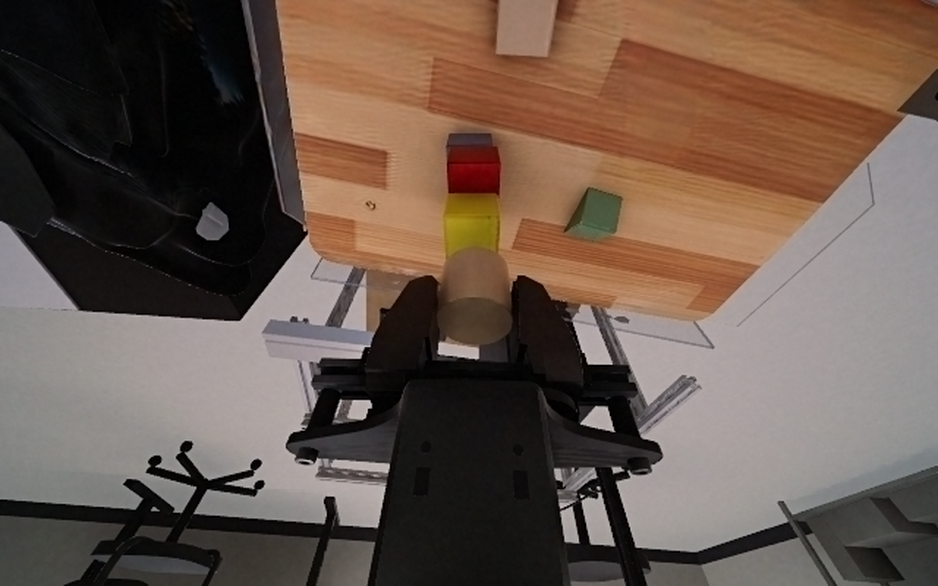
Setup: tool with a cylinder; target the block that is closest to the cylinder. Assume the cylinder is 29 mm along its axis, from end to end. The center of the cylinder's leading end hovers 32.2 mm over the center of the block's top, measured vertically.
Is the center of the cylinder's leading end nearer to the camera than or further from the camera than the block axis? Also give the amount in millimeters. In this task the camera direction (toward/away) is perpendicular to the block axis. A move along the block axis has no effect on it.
nearer, 4.0 mm
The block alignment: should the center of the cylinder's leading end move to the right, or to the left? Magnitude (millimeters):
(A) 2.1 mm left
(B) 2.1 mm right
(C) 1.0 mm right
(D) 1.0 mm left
A
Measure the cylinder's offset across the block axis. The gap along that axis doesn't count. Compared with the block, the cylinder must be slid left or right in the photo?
Left
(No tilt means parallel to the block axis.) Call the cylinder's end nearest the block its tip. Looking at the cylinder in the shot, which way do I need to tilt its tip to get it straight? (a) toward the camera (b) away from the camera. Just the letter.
b
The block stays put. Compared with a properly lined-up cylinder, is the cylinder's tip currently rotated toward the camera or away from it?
The tip is rotated 4° toward the camera.
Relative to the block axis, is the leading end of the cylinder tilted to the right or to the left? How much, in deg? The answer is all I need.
0 degrees
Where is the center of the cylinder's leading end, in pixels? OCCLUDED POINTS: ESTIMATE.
[475, 272]
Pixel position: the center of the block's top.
[471, 241]
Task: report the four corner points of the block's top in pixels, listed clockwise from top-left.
[442, 216], [499, 216], [497, 263], [446, 264]
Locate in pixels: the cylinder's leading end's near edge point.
[476, 245]
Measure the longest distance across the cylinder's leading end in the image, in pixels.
66 px
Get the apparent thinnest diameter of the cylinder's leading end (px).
50 px
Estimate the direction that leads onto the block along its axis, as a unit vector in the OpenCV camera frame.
[0.02, -0.65, 0.76]
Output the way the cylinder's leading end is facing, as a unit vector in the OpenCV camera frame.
[0.03, -0.71, 0.71]
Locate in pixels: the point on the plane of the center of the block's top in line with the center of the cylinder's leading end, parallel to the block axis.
[475, 234]
